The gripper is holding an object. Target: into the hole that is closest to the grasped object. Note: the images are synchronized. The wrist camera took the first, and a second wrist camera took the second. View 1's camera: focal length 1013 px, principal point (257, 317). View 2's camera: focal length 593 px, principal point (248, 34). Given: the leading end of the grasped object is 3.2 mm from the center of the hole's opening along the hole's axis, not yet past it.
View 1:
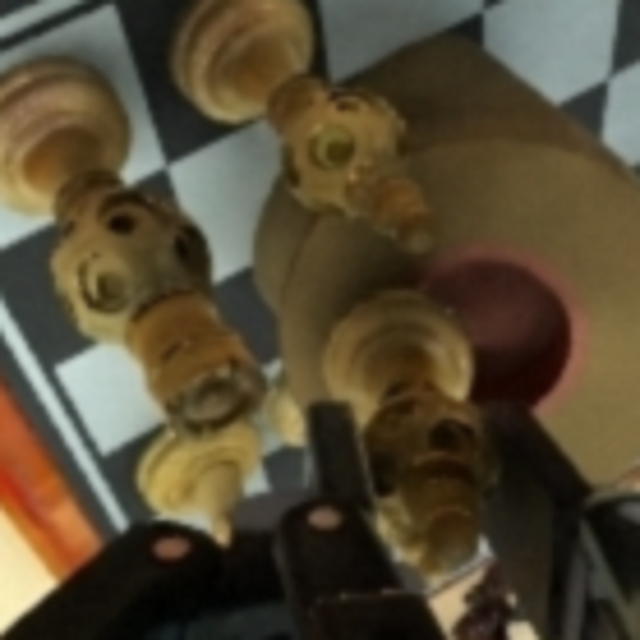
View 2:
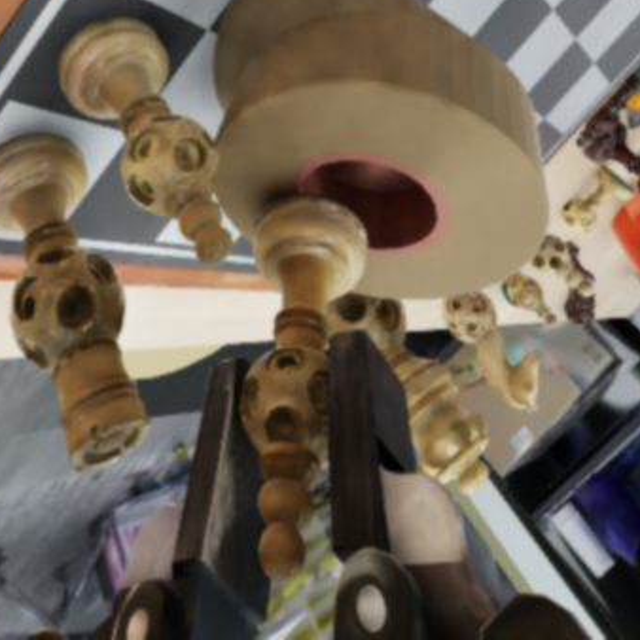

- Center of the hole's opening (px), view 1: (482, 341)
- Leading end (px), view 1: (396, 355)
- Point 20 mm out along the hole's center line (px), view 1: (487, 386)
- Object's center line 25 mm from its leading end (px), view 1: (414, 409)
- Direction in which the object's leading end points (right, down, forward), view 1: [0.01, -0.33, 0.94]
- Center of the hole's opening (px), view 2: (365, 207)
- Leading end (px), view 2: (310, 233)
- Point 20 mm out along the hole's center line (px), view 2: (355, 282)
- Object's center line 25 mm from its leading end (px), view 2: (302, 323)
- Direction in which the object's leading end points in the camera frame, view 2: [0.16, -0.50, 0.85]
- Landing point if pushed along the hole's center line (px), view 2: (312, 223)
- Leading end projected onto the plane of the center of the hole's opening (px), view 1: (396, 349)
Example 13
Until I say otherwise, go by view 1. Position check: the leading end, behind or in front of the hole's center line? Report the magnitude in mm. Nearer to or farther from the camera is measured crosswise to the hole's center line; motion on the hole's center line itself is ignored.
1.9 mm behind
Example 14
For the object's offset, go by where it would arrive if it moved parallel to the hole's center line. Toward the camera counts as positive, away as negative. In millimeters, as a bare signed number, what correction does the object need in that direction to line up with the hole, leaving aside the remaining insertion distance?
1.9
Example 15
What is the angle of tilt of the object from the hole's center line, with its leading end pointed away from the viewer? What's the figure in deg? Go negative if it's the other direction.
3
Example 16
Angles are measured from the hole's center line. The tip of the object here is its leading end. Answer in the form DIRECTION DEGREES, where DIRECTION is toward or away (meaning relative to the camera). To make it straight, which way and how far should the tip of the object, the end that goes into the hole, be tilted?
toward 3
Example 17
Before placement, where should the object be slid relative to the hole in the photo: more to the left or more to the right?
It should be slid more to the right.
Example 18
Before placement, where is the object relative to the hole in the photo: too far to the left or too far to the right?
It's too far to the left.
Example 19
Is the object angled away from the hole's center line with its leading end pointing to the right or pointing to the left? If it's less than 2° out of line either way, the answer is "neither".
Left
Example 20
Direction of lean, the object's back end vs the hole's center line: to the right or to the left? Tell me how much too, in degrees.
9° right
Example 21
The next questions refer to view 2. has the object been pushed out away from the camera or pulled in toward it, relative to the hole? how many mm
pushed out away from the camera, 11.2 mm
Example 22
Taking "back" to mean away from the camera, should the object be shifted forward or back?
forward
